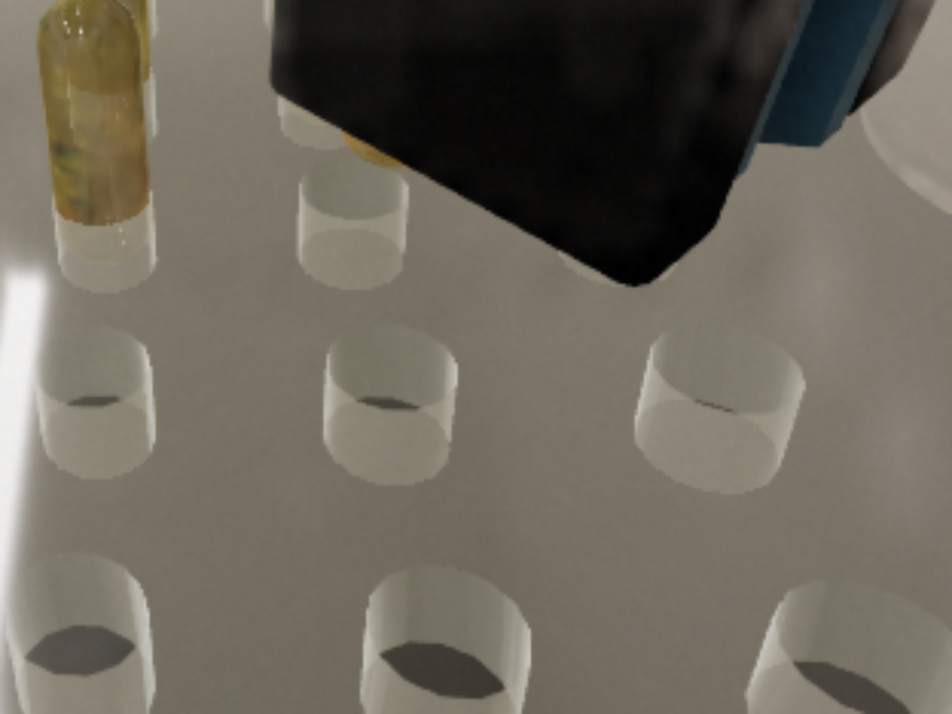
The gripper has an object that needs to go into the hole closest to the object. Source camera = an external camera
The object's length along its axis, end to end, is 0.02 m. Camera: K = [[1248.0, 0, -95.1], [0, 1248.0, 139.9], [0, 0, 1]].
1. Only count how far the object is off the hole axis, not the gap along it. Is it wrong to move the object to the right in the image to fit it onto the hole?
Yes
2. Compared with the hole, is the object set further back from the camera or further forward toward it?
Further forward
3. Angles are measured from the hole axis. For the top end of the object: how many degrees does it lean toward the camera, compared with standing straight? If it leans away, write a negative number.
+14.2°
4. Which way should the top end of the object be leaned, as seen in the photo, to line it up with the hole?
Left
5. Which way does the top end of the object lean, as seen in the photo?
Right
